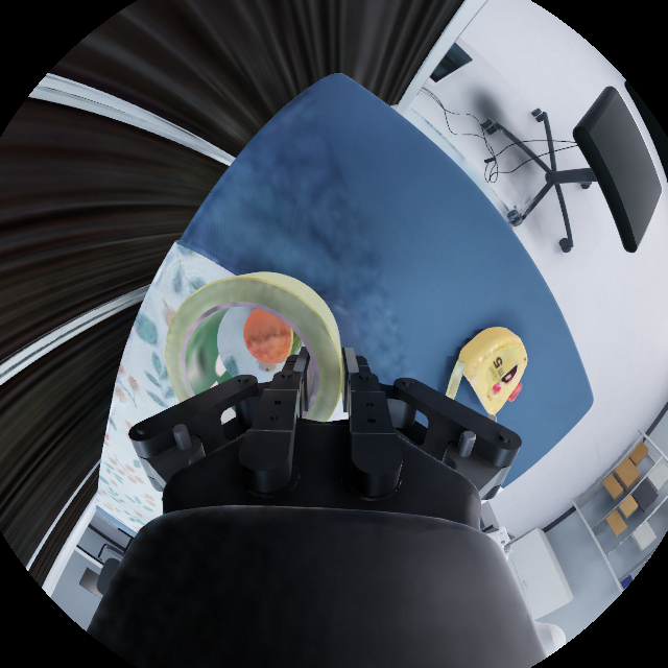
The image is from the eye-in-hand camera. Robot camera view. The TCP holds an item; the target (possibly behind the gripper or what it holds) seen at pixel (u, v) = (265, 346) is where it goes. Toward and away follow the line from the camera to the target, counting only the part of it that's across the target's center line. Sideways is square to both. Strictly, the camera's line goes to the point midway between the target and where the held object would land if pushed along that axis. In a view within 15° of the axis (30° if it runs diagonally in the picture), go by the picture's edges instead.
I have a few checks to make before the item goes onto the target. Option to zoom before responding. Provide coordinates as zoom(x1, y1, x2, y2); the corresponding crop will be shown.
zoom(150, 260, 350, 460)
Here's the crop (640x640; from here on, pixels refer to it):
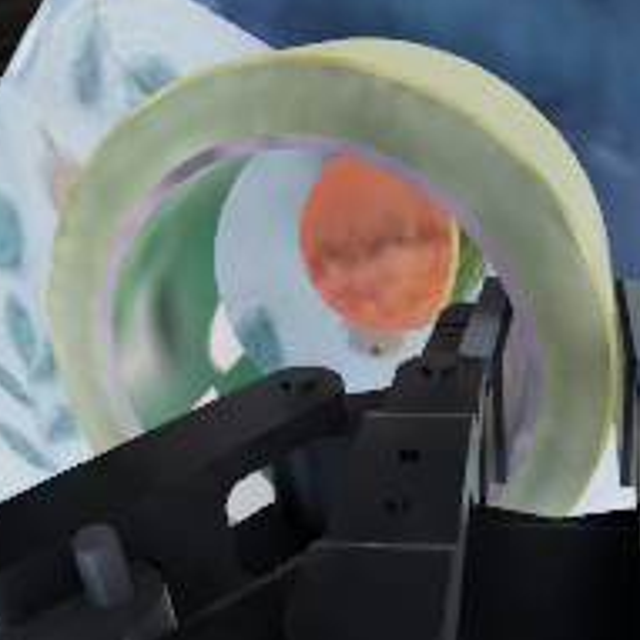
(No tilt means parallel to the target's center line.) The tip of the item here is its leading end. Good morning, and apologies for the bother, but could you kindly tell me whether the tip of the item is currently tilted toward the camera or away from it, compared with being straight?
Away
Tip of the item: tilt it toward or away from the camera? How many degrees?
Toward, 5.8°
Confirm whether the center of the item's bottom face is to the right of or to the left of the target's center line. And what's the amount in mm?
right, 0.4 mm
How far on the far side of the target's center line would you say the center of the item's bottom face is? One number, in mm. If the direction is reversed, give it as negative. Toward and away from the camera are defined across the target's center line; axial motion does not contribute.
-3.5
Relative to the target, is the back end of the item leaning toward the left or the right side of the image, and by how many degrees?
Toward the left side, 3.2 degrees
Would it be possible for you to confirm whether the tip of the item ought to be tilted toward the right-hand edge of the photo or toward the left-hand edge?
It ought to be tilted toward the left-hand edge.
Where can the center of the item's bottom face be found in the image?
[370, 279]
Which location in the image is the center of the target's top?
[371, 275]
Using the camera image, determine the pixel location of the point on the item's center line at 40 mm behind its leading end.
[317, 352]
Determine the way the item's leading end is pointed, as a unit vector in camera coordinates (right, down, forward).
[0.00, -0.27, 0.96]
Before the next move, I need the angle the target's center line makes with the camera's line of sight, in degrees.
28.9°
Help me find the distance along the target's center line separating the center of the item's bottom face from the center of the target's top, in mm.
8.0 mm
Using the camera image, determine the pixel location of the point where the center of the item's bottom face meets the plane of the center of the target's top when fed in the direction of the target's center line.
[379, 264]
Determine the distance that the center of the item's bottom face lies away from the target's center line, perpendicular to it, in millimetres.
3.5 mm
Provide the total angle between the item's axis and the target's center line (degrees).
6.7°
